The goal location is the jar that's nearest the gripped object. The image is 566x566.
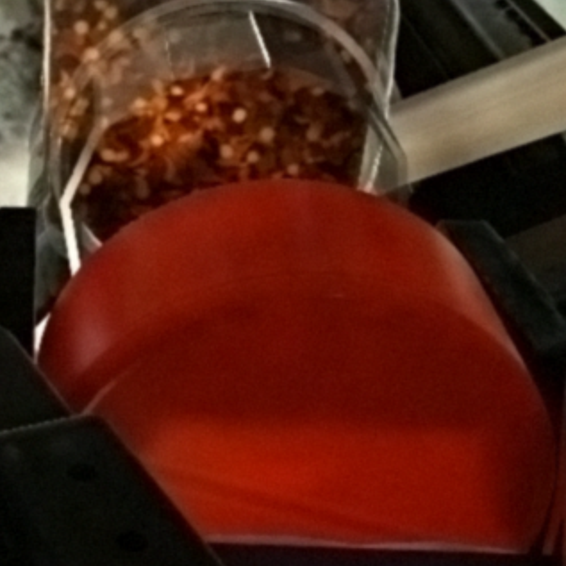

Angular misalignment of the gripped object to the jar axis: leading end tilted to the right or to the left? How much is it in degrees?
0.2° left
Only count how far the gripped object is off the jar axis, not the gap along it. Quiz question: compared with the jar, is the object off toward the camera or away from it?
Away from it
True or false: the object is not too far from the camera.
False
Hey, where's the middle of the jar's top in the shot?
[234, 221]
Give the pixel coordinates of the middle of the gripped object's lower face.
[261, 378]
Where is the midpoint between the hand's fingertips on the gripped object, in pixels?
[223, 266]
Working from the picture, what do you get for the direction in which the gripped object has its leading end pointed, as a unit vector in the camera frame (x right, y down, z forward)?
[0.03, -0.47, 0.88]
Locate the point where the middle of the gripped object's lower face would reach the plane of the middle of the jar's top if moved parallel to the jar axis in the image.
[234, 257]
